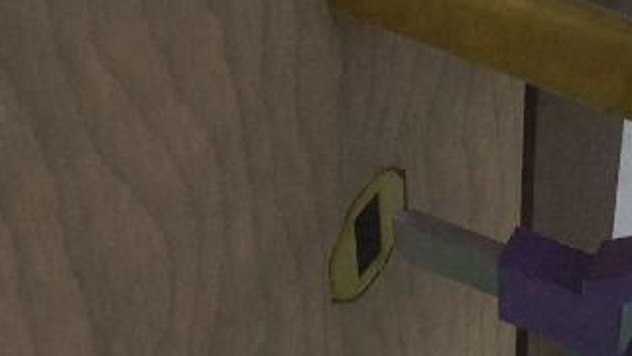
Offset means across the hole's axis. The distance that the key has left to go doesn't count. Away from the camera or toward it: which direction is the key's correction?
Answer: Away from the camera.

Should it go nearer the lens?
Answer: No

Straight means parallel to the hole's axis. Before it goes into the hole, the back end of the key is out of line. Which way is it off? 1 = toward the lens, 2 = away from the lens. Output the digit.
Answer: 2

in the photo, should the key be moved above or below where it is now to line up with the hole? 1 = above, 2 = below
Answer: 2

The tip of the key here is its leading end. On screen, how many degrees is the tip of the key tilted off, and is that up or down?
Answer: 2°, down
